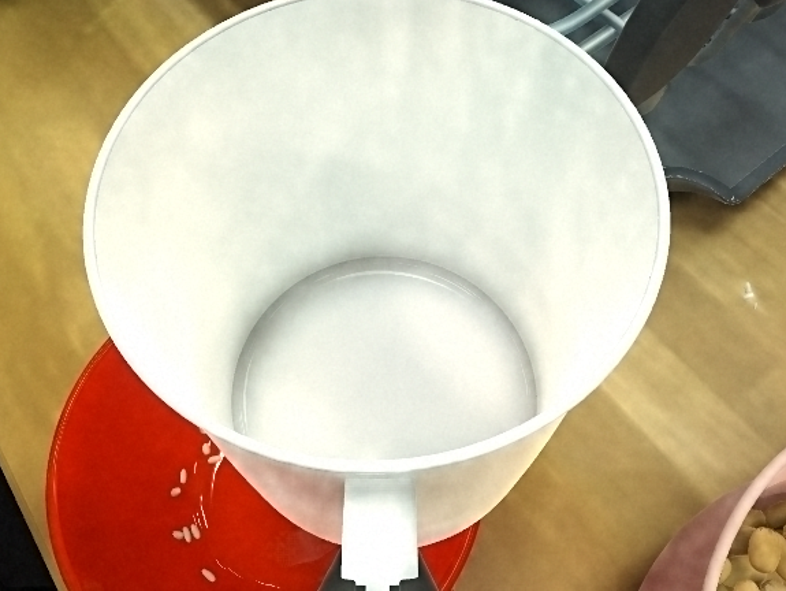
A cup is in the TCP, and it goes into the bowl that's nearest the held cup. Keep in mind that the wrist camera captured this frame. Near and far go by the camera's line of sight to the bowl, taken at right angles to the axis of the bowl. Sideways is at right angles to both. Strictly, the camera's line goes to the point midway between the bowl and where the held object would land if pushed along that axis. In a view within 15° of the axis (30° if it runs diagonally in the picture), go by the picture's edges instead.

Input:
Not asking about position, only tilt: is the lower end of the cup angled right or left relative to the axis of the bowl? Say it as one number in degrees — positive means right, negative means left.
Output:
-1

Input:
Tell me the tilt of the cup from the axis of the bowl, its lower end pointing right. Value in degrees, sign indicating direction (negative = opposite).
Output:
-1

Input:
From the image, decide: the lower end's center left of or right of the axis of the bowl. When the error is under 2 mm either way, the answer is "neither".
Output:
Right

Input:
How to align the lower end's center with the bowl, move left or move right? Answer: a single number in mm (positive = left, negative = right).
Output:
30.8

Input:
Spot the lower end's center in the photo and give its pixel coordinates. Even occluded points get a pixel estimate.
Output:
(382, 392)

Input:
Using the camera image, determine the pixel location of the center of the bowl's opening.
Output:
(265, 451)

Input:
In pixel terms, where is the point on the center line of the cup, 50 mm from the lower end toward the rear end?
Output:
(377, 289)

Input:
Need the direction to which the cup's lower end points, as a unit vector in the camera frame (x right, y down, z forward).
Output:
[0.05, 0.49, 0.87]

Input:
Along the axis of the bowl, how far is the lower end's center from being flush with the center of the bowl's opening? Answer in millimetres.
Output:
27.4 mm

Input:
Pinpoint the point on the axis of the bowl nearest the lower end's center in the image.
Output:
(243, 419)

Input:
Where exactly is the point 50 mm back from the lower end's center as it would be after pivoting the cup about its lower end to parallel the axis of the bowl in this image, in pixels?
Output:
(371, 290)

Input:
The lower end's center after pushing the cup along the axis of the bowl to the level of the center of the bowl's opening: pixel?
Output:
(386, 427)

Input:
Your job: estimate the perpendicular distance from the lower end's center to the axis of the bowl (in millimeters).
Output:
31.4 mm
